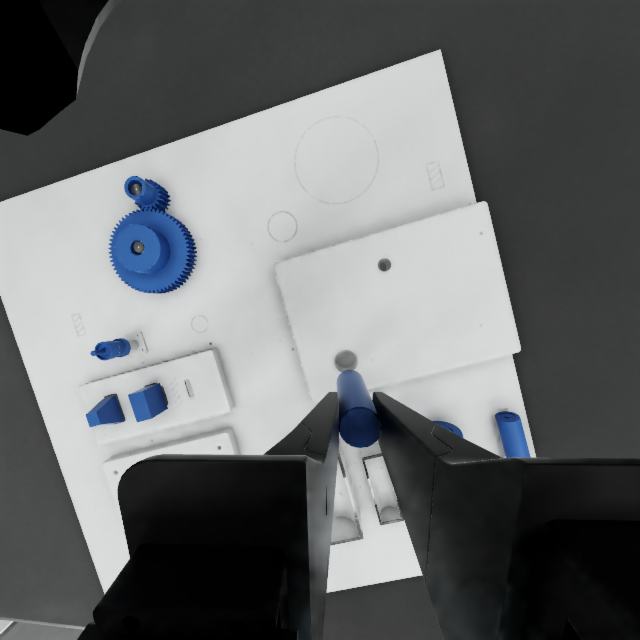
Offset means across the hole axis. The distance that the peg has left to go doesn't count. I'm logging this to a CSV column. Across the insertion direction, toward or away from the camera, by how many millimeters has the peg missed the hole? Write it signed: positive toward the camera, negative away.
-4.9
